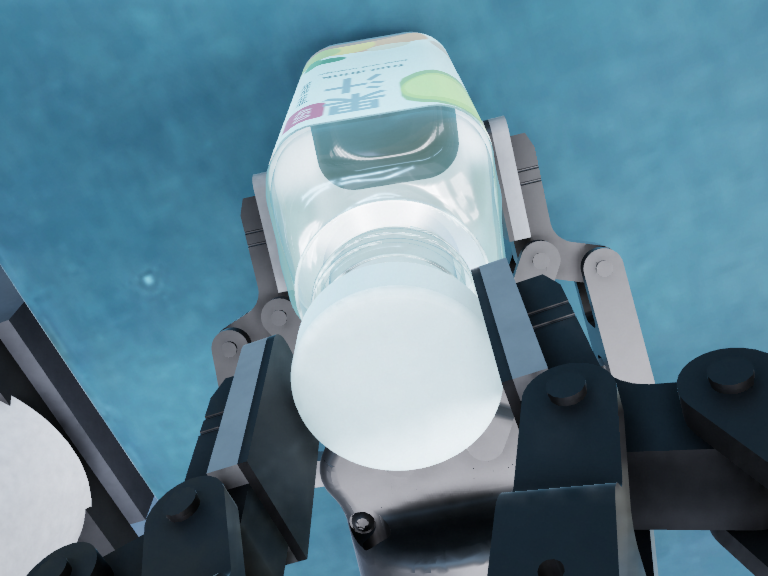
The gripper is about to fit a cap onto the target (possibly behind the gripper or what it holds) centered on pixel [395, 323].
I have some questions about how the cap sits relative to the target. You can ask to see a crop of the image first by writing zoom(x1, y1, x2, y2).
zoom(260, 130, 580, 450)
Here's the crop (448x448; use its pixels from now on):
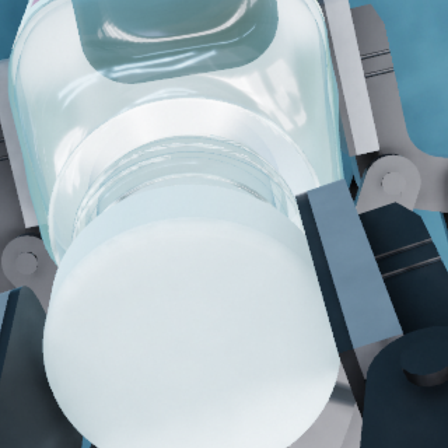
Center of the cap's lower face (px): [191, 314]
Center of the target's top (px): [189, 271]
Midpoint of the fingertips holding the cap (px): [184, 318]
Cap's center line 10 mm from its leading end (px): [191, 352]
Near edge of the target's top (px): [184, 171]
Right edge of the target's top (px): [300, 265]
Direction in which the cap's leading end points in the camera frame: [0.01, -0.41, 0.91]
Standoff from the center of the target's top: 11 mm
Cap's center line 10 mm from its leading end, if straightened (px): [193, 356]
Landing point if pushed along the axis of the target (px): [189, 272]
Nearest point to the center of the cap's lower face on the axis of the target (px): [192, 313]
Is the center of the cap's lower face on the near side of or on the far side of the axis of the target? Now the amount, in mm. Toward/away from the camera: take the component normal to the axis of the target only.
0 mm
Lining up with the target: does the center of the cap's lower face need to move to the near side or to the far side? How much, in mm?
0 mm
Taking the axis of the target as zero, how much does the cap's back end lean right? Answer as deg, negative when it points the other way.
-1.4
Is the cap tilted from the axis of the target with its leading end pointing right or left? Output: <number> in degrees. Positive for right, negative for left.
1.4
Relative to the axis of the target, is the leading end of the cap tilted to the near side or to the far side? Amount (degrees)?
4.0 degrees to the far side
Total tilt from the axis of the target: 4.2 degrees
